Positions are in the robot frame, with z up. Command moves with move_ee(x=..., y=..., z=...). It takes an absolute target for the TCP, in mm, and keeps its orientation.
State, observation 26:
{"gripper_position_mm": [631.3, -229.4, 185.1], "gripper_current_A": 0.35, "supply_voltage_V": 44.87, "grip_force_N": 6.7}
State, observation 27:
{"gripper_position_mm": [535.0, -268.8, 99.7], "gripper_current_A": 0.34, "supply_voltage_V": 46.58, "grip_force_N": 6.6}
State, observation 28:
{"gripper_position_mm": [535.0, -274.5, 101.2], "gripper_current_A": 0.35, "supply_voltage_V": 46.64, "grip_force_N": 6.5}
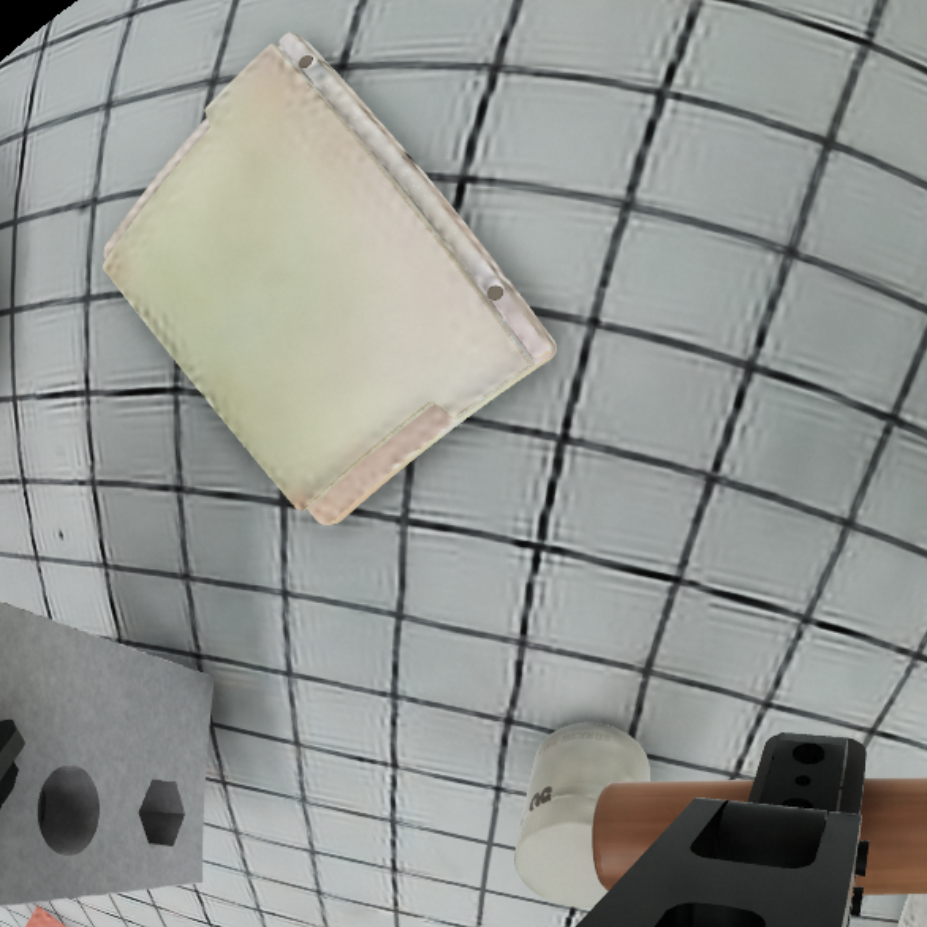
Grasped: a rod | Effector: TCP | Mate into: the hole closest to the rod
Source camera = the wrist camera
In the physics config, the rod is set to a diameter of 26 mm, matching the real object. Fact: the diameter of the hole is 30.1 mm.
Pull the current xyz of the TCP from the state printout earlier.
[535.0, -274.5, 101.2]

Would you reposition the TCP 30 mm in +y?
move_ee(x=535.0, y=-244.5, z=101.2)

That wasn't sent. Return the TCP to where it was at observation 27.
move_ee(x=535.0, y=-268.8, z=99.7)
